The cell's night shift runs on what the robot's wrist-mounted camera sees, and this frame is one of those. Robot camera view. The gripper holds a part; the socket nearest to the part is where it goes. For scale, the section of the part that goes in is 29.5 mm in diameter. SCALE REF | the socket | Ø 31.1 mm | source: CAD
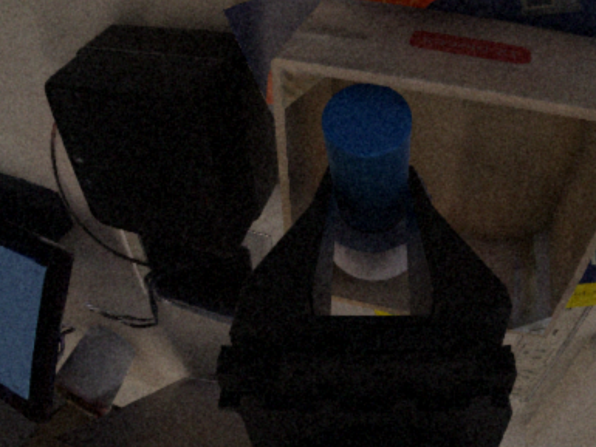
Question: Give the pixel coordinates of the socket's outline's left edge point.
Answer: (336, 203)

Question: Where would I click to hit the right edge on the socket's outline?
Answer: (408, 197)

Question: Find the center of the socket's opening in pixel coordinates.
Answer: (372, 200)

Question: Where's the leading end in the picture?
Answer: (371, 199)

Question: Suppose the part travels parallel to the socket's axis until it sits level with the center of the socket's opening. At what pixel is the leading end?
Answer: (371, 203)

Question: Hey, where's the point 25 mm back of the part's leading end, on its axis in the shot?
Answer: (369, 170)

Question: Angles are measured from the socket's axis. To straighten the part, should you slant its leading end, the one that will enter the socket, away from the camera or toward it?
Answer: toward

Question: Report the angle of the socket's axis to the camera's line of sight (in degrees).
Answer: 27

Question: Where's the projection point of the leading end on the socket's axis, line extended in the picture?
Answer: (372, 195)
